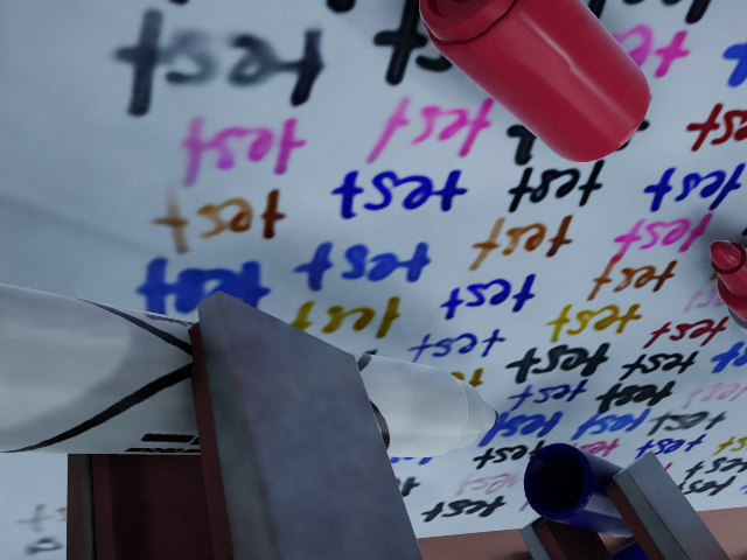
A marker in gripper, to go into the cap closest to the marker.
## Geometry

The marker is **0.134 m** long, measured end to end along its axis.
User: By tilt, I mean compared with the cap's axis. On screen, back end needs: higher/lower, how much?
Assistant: Higher, 7.5°
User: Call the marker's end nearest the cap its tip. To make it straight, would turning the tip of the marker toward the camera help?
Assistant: Yes
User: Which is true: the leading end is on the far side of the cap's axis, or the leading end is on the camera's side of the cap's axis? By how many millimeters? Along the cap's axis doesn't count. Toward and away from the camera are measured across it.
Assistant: 4 mm to the far side
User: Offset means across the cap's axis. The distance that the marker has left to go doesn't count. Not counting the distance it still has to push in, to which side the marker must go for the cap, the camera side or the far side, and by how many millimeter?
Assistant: To the camera side, 4 mm.
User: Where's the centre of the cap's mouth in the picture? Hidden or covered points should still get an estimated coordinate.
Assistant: [555, 480]
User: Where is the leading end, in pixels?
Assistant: [496, 418]
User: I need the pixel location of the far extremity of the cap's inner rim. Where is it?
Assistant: [529, 470]
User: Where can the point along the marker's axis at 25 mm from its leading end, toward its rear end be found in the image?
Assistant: [434, 412]
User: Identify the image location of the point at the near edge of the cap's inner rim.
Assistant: [582, 491]
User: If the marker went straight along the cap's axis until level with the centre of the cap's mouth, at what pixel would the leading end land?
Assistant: [550, 440]
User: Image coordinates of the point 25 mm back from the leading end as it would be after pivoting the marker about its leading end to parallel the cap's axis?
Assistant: [421, 387]
